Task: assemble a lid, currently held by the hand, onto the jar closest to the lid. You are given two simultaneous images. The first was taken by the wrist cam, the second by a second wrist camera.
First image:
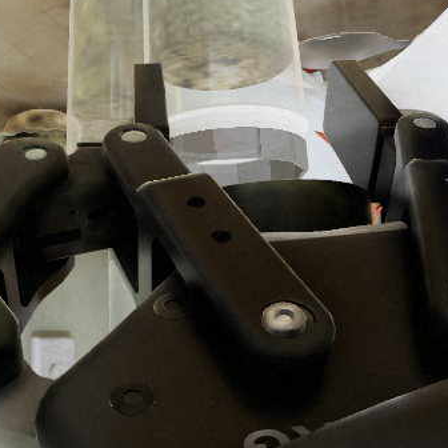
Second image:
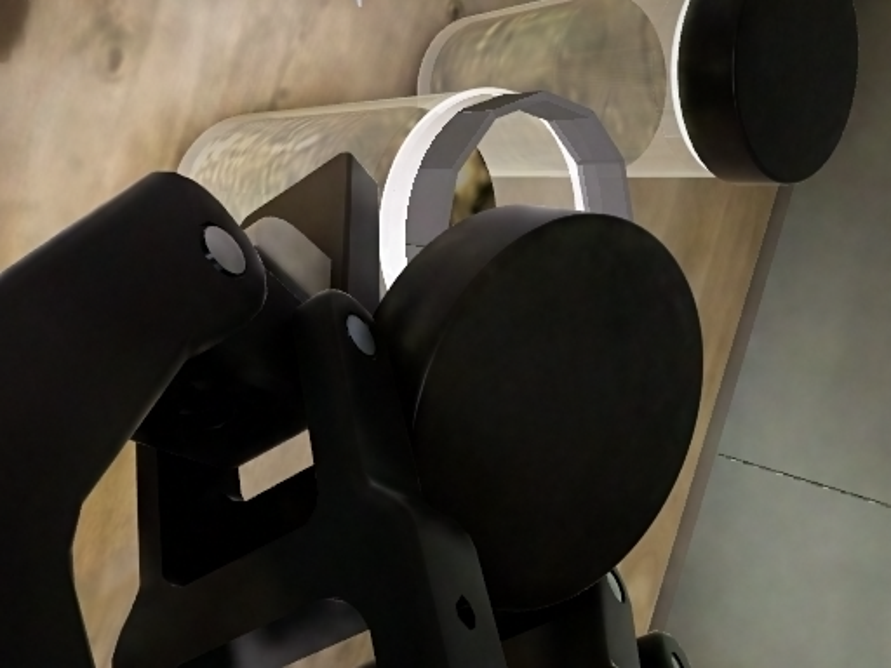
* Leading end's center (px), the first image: (261, 211)
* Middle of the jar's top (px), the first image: (229, 179)
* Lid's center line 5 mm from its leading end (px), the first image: (263, 232)
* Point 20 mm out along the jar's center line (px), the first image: (233, 249)
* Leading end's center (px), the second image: (507, 392)
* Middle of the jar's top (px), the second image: (546, 235)
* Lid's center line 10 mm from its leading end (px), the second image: (559, 412)
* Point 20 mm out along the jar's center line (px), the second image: (646, 243)
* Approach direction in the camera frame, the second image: [-0.62, -0.15, 0.77]
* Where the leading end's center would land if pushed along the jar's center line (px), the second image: (438, 371)
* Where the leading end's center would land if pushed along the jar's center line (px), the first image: (256, 148)
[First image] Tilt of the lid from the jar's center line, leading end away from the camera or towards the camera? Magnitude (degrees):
3° away
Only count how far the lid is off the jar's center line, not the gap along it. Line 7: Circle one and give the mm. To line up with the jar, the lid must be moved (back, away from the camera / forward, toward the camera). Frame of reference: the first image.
Back, away from the camera, 28.5 mm
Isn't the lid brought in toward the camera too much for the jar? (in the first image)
Yes
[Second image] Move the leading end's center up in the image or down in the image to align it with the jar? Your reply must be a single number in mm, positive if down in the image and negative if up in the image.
-23.8
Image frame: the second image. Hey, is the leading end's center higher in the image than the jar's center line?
No
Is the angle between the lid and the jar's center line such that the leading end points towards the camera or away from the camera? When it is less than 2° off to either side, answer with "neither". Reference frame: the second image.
neither
